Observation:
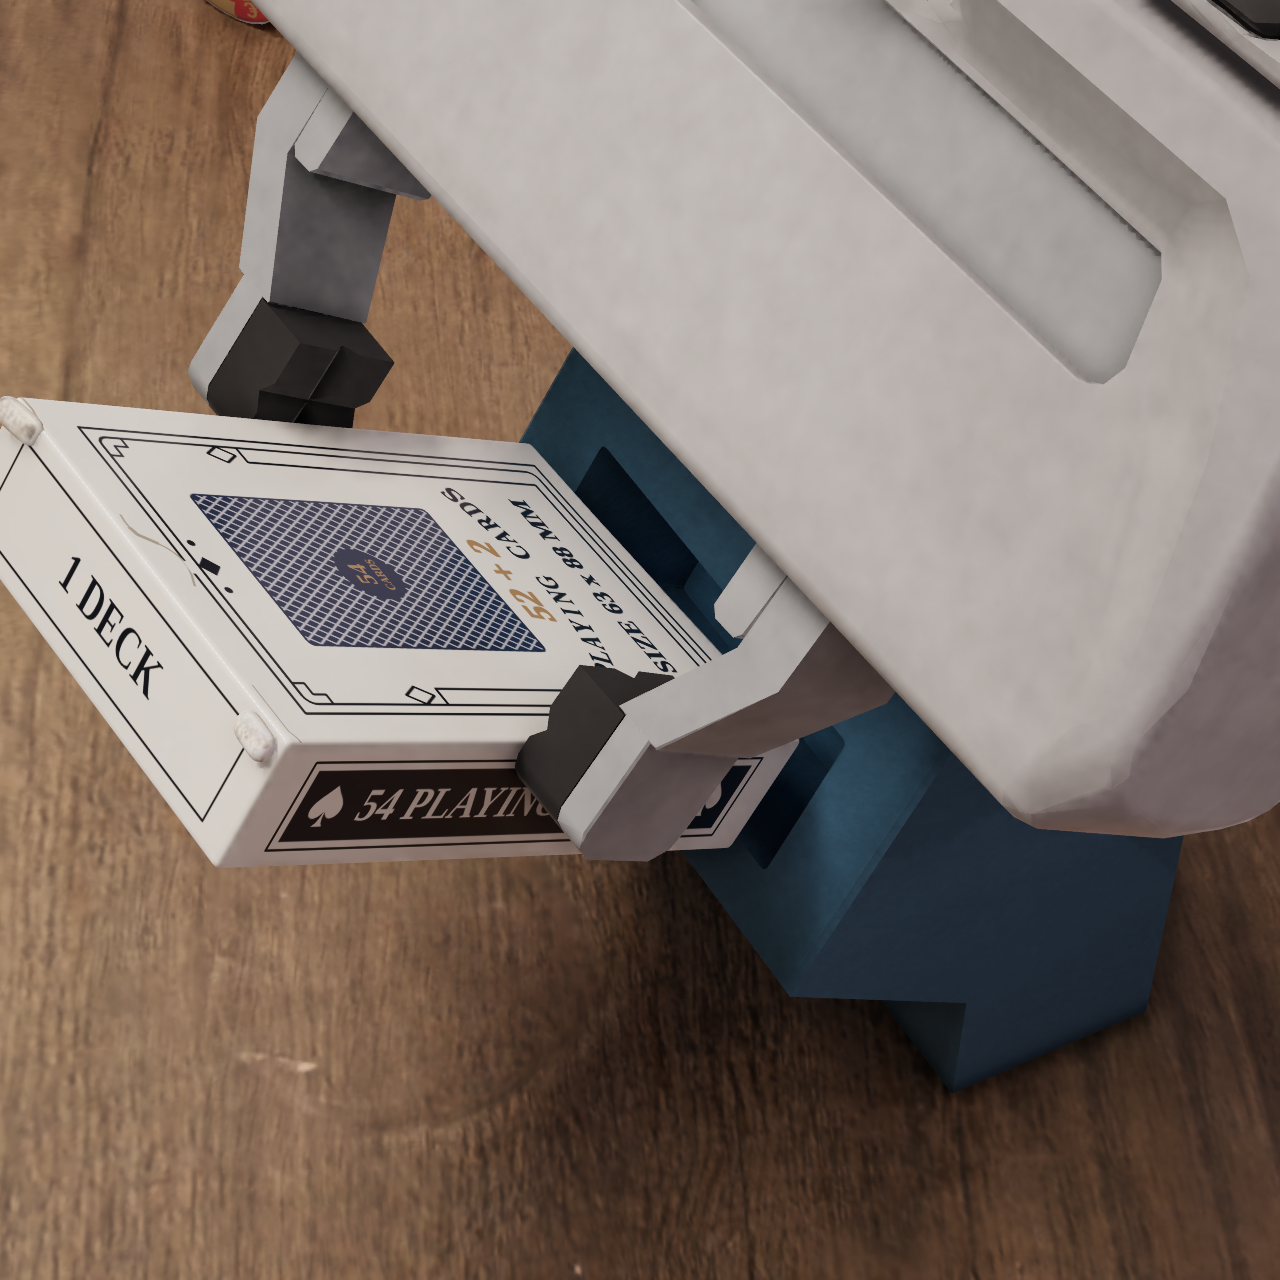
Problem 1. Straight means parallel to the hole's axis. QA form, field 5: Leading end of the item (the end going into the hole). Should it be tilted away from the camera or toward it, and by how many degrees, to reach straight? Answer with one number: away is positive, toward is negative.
-7°
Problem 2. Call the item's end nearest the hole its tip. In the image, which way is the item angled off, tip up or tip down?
Tip up
